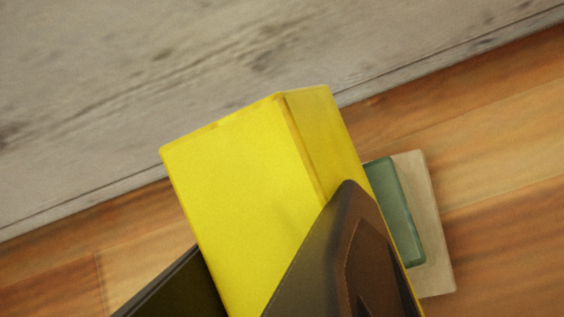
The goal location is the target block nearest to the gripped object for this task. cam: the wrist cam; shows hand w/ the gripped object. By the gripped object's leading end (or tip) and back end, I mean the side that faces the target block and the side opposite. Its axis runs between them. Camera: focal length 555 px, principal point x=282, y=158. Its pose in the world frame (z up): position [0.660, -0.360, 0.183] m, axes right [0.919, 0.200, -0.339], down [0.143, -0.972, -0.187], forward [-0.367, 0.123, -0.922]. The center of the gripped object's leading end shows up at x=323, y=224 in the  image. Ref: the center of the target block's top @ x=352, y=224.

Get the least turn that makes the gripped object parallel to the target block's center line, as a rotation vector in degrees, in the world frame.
[-21, -1, 0]
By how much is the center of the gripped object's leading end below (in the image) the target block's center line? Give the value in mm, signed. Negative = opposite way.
1.0
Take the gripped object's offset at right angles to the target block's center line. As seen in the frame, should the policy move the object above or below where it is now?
Above
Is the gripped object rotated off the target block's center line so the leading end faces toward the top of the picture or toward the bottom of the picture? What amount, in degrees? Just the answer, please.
Up, 20 degrees
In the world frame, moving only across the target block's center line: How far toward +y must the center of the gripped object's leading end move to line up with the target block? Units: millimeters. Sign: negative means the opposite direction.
1.8
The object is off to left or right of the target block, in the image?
Left
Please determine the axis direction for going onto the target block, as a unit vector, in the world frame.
[0.00, 0.00, -1.00]
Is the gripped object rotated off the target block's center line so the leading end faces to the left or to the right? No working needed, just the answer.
Right
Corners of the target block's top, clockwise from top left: x=285, y=190, x=390, y=152, x=428, y=263, x=315, y=297
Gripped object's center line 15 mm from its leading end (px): x=302, y=244
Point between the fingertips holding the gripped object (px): x=286, y=216
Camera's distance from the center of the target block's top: 14.4 cm
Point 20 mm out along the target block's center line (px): x=333, y=217
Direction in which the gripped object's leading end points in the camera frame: [0.37, -0.17, 0.91]
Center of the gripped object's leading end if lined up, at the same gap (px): x=339, y=220
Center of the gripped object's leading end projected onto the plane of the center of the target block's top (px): x=338, y=228
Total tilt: 21 degrees
